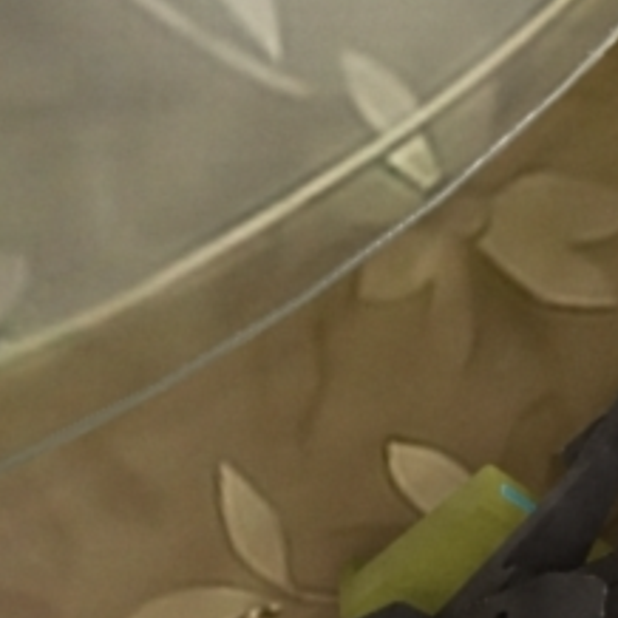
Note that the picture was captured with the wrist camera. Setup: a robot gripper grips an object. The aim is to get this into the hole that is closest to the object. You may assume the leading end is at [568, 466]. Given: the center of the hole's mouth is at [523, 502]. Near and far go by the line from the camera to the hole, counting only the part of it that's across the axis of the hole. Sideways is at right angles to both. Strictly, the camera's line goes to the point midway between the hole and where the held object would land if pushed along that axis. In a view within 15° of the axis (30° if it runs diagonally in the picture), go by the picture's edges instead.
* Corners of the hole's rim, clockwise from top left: [505, 485], [542, 511], [541, 518], [503, 493]
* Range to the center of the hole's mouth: 19.5 cm
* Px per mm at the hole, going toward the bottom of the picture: 4.2
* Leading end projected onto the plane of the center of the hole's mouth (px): [536, 490]
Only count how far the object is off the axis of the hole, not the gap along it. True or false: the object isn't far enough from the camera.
False
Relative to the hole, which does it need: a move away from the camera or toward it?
toward
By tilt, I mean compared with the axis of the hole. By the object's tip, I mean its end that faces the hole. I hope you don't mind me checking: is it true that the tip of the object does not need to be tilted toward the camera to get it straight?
Yes
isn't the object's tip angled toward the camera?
yes
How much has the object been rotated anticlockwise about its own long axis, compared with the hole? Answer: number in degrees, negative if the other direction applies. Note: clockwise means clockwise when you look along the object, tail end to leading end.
-2
